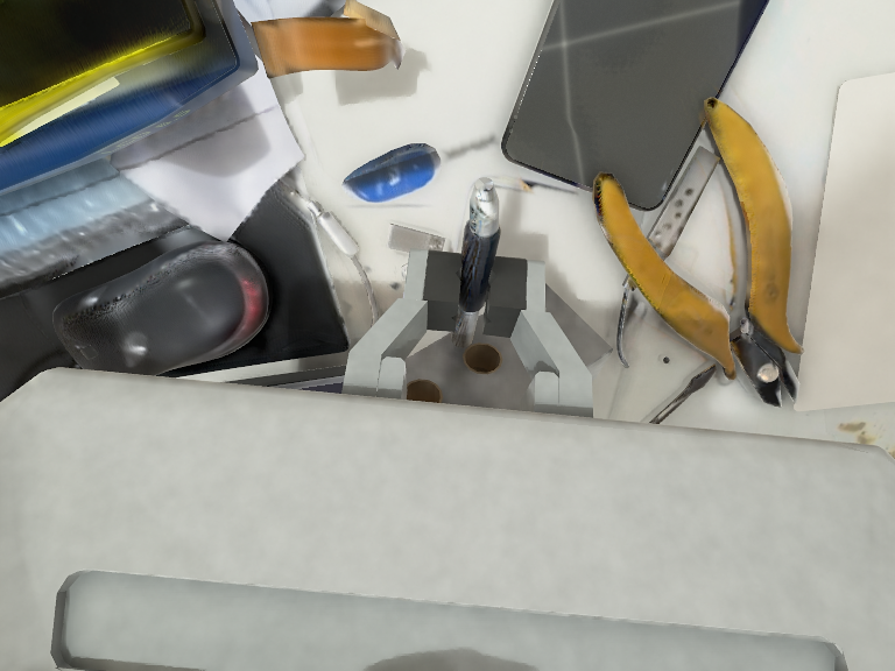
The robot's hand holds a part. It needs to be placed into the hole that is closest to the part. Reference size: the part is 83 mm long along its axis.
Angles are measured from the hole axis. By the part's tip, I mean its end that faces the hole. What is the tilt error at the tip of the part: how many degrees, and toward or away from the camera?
9° away from the camera

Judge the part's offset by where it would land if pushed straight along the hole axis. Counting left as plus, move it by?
-8.7 mm

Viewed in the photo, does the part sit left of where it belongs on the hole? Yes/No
Yes

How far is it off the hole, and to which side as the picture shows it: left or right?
8.7 mm to the left

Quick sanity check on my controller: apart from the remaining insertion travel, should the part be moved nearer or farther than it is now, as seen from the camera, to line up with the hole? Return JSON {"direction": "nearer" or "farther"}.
{"direction": "nearer"}

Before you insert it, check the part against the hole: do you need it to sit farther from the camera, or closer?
Closer
